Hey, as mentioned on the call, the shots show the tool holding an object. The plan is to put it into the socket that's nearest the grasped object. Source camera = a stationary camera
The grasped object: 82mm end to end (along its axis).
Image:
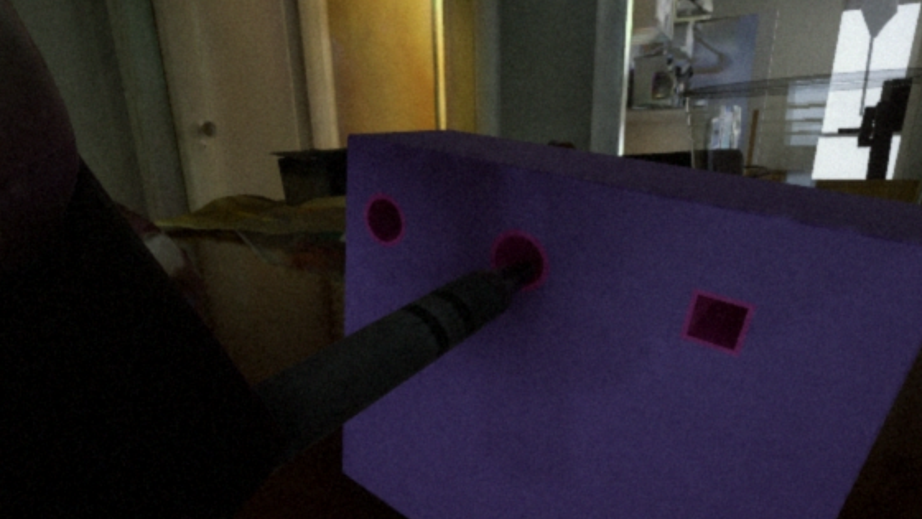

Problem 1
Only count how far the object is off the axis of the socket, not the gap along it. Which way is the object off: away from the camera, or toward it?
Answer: toward
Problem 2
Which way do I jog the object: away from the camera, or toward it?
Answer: away
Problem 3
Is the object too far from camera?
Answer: No
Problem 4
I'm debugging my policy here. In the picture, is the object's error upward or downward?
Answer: Downward
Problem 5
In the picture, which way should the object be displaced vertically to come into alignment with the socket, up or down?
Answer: Up
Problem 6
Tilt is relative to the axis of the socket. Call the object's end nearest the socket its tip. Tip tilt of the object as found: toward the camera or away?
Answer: As found, the tip is tilted 3° toward the camera.
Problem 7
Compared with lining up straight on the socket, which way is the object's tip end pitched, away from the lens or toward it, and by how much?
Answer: Toward the lens, 3°
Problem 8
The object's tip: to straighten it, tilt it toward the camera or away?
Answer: Away, by 3°.
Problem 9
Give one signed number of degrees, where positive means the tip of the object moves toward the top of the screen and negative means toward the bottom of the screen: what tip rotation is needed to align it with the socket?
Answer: -4
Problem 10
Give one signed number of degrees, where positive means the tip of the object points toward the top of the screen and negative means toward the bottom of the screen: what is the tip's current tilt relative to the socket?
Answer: 4
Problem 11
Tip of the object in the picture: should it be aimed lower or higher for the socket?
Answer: lower
